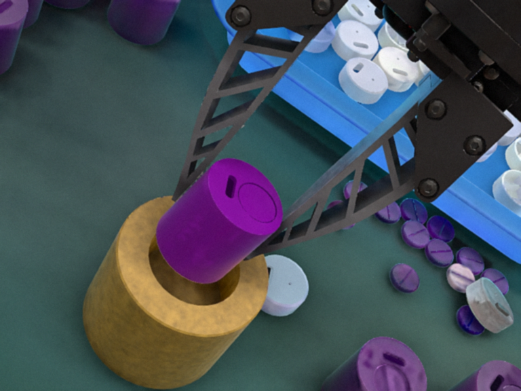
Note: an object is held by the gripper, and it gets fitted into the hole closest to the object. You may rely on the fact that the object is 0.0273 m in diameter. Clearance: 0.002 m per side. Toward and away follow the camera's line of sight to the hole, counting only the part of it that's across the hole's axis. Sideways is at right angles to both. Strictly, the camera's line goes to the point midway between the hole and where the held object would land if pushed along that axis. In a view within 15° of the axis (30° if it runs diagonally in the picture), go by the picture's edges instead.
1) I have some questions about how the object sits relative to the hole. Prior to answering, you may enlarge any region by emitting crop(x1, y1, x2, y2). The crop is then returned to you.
crop(100, 180, 280, 360)
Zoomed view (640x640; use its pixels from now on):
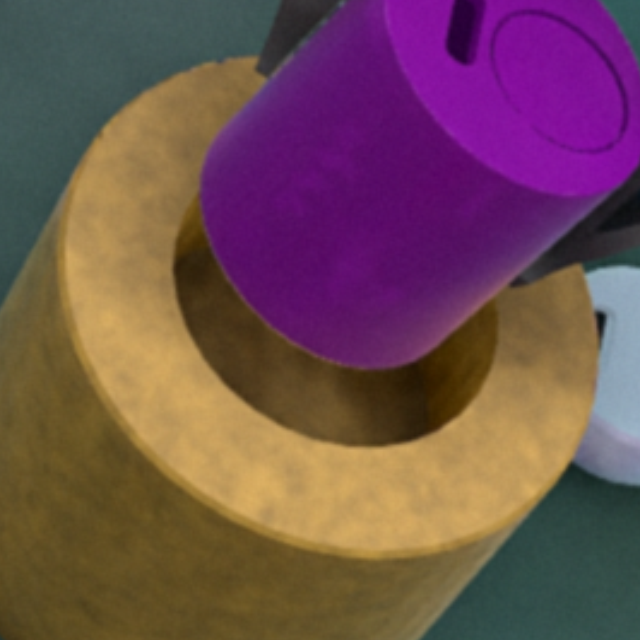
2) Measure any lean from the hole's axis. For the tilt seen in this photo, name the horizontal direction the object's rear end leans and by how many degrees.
Right, 9.3°
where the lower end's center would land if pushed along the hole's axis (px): [309, 266]
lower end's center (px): [329, 236]
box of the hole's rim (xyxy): [172, 145, 497, 446]
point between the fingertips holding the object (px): [363, 210]
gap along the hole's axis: 5.5 mm
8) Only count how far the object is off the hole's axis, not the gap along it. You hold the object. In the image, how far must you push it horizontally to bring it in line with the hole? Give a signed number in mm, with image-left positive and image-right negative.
-3.5 mm
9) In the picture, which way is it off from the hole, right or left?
left
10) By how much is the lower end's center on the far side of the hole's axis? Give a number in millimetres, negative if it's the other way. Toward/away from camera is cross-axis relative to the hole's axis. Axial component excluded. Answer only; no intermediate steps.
0.5
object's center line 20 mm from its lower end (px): [453, 119]
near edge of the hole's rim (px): [257, 412]
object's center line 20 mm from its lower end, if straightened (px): [409, 117]
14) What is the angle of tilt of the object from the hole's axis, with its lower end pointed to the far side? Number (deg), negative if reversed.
-9.0
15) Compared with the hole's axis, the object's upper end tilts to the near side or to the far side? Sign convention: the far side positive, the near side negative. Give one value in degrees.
9.0
